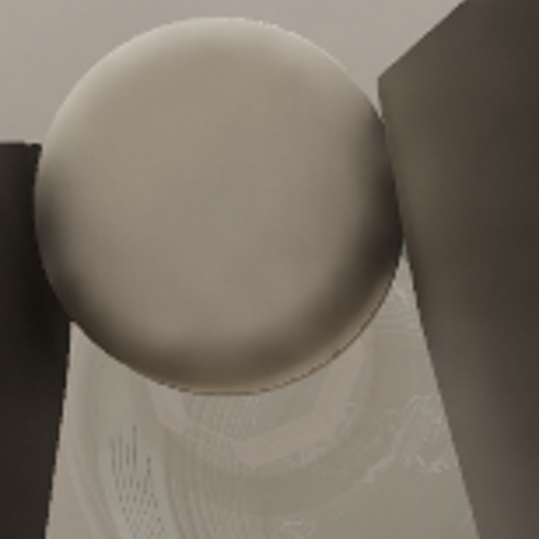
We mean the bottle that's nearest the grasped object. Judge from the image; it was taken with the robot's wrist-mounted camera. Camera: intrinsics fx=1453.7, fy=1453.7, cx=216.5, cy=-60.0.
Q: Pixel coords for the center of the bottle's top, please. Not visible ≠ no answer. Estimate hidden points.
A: (242, 338)
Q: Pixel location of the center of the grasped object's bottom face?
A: (229, 213)
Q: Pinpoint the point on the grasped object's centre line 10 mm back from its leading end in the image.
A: (212, 194)
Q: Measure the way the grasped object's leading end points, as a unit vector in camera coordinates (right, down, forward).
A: [0.13, 0.32, 0.94]
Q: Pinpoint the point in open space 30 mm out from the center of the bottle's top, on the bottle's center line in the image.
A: (178, 279)
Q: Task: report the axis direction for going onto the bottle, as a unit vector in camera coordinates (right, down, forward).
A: [0.20, 0.41, 0.89]
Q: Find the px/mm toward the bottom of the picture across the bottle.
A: 10.0
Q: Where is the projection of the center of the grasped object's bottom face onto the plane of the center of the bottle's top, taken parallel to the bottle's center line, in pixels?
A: (294, 296)
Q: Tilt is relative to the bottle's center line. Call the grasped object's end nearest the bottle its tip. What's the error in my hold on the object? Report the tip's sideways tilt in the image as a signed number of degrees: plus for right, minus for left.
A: -4°
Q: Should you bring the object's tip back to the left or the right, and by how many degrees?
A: The right, 4°
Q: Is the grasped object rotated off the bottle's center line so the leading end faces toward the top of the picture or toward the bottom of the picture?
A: up
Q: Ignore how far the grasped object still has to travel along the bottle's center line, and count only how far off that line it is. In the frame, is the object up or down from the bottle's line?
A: It's up from the line in the frame.
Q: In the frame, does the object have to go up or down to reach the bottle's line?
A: It has to go down in the frame.
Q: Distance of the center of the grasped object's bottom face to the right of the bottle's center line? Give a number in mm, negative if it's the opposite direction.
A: 5.4
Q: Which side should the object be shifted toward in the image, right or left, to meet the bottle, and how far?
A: Left, 5.4 mm
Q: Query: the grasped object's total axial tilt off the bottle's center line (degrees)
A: 7
